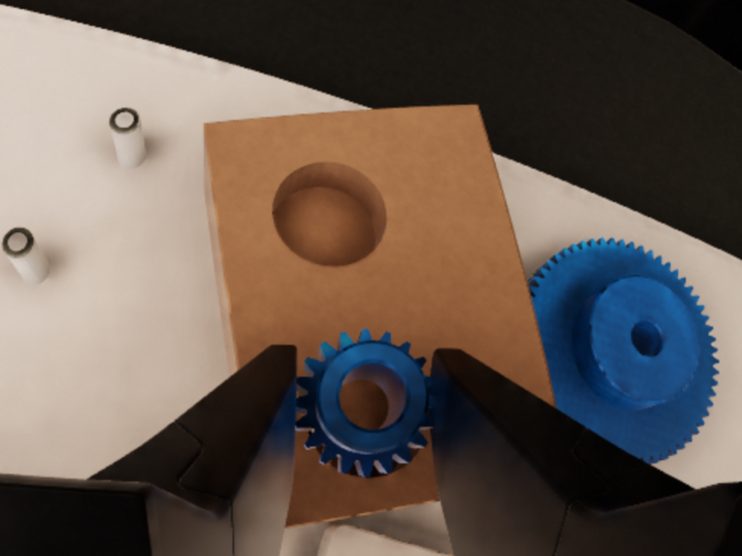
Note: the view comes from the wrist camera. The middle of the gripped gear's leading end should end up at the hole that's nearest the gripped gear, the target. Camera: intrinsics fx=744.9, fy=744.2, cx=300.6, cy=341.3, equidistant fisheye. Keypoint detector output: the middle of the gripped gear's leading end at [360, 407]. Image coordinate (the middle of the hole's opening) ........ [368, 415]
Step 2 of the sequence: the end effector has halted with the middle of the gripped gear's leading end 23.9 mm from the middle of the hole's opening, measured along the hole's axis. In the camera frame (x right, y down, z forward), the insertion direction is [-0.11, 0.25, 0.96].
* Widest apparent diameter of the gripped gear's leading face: 136 px
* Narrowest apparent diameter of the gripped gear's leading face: 134 px
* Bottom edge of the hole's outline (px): [369, 478]
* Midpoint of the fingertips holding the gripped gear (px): [355, 378]
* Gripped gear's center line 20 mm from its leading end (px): [372, 396]
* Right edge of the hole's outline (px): [429, 415]
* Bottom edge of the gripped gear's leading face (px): [361, 475]
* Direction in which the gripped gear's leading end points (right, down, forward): [0.00, 0.16, 0.99]
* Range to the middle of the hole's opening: 14.5 cm
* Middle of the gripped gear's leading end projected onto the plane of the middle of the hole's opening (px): [337, 428]
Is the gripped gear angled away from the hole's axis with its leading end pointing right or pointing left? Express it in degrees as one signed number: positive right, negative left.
6
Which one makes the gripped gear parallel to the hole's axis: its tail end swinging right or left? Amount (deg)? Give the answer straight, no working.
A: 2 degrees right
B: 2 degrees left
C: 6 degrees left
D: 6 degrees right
D
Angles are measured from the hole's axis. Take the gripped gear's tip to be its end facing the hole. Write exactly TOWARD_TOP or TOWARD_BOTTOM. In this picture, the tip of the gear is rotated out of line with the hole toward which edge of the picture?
TOWARD_TOP
